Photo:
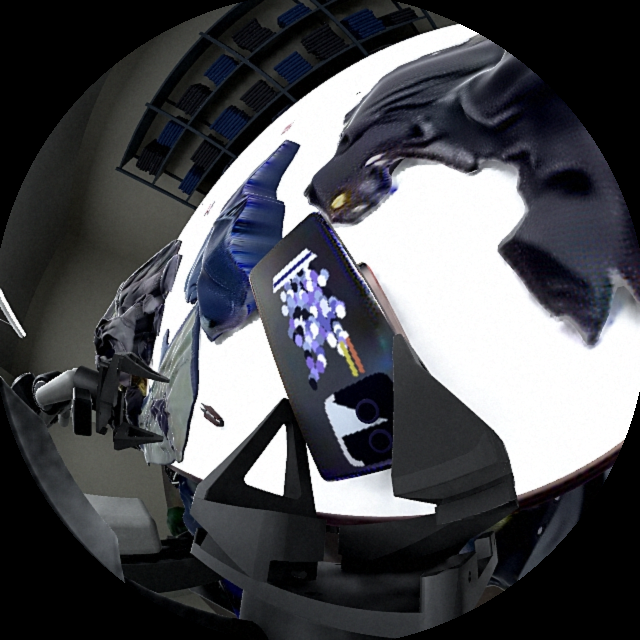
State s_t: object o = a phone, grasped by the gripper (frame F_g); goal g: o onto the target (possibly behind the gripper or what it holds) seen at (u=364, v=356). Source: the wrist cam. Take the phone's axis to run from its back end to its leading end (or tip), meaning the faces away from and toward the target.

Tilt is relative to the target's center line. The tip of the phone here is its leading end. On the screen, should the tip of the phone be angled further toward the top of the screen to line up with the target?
No
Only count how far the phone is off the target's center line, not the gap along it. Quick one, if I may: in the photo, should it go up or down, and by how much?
Down, 3.2 mm
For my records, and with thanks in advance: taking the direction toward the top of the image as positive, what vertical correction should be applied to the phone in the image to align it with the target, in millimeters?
-3.2 mm
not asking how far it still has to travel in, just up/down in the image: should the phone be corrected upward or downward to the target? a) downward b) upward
a
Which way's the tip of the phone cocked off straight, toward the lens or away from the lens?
Away
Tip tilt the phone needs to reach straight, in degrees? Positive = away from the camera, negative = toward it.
-8°
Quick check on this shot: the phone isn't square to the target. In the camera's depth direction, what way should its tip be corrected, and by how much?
Toward the camera, 8°
